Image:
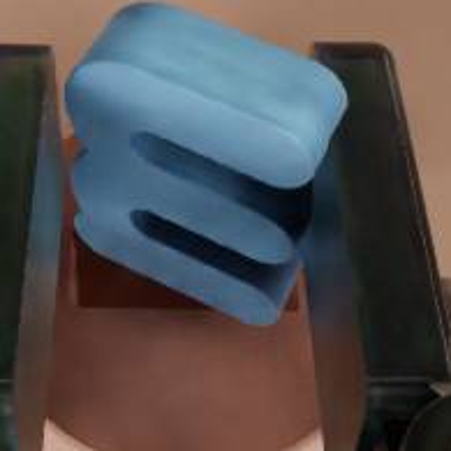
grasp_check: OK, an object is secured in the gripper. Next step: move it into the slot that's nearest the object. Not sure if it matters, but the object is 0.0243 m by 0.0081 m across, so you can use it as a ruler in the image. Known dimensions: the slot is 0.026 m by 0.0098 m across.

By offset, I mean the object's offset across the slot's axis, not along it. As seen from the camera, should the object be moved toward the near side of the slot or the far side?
far

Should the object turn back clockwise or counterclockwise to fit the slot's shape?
counterclockwise

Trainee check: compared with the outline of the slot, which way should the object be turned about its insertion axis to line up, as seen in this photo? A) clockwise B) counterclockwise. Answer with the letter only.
B

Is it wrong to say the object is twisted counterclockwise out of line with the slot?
Yes

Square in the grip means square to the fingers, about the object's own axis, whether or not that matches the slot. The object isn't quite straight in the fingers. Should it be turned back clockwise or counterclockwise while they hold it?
It should be turned back counterclockwise, 27 degrees.

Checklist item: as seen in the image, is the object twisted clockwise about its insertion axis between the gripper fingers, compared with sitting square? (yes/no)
Yes
